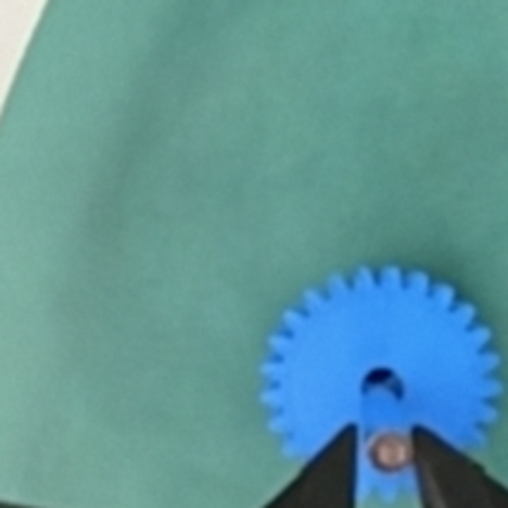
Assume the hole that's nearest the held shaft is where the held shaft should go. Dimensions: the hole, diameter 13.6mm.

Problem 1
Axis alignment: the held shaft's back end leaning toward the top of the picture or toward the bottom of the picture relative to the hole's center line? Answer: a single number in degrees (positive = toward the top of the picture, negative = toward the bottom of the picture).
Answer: -1

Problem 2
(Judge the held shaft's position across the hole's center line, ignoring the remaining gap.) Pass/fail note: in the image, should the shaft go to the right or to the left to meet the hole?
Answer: To the right

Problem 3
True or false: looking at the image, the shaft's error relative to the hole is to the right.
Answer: False

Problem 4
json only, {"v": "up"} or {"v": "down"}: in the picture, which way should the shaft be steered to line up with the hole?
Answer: {"v": "up"}

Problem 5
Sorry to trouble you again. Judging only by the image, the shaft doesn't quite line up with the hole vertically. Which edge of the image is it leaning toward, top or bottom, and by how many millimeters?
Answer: Bottom, 3.5 mm

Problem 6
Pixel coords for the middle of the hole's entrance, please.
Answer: (382, 388)

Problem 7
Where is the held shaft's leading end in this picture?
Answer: (379, 406)

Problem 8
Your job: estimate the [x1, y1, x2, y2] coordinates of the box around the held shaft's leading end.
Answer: [360, 387, 398, 424]

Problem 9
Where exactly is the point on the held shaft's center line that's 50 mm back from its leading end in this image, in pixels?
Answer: (390, 453)

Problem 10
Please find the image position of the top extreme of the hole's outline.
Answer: (382, 368)

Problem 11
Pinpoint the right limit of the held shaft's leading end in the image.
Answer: (398, 405)

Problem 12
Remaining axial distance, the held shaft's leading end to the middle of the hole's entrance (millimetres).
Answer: Can't tell exactly when looking along the axis: probably 0 to 17 mm. A side view would help.

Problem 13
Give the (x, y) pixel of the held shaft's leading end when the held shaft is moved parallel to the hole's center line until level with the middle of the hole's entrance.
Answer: (377, 398)
